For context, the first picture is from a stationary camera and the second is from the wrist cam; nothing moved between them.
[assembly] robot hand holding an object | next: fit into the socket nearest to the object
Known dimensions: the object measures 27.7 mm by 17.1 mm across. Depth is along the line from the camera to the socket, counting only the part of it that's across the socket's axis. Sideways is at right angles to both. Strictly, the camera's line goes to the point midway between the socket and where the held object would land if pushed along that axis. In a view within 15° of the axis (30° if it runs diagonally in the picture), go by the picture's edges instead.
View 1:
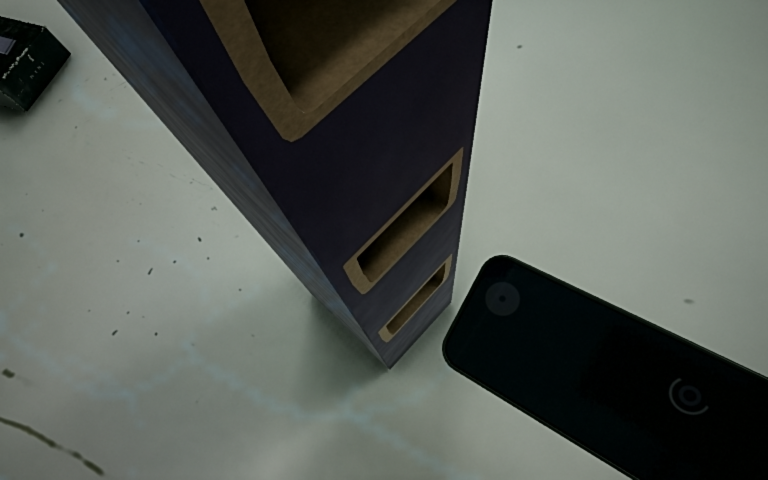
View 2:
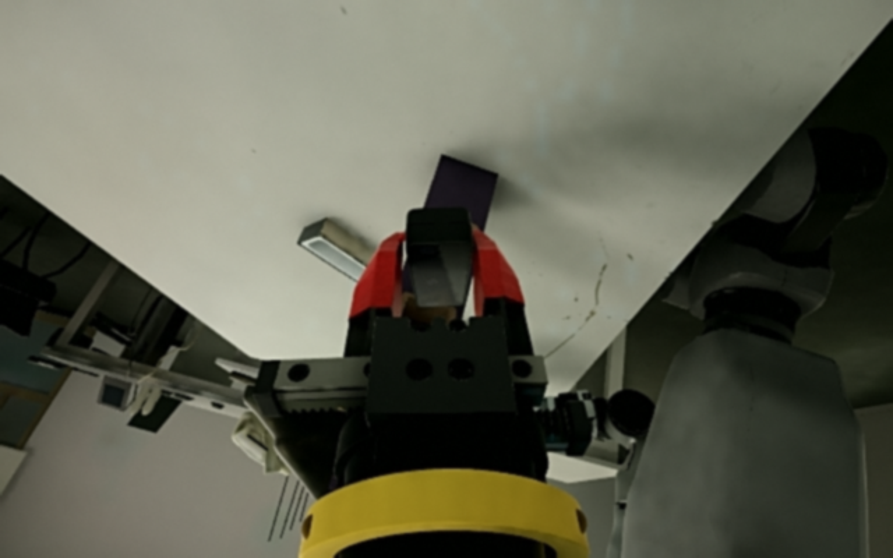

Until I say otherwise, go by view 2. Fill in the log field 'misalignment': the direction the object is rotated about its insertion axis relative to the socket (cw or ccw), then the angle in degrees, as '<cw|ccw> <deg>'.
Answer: ccw 17

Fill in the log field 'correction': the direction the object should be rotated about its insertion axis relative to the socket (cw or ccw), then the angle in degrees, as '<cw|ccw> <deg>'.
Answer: cw 17

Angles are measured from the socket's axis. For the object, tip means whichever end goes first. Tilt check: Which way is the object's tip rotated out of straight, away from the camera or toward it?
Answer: The tip is rotated 9° away from the camera.

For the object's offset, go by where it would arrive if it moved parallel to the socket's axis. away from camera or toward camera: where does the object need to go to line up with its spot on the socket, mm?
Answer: toward camera, 8.9 mm

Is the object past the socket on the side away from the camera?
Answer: Yes

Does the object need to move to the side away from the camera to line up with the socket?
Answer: No

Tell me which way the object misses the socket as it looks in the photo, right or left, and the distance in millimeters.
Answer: Right, 1.1 millimeters

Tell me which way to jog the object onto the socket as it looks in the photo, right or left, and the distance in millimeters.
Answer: Left, 1.1 millimeters

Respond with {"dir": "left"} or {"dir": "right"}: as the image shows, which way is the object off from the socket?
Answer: {"dir": "right"}

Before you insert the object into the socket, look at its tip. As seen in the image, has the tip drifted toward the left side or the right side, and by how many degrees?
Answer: The right side, 9 degrees

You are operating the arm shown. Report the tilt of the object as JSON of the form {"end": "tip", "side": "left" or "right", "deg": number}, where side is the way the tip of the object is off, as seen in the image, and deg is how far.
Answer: {"end": "tip", "side": "right", "deg": 9}

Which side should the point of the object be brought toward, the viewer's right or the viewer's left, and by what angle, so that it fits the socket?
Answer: The viewer's left, 9°
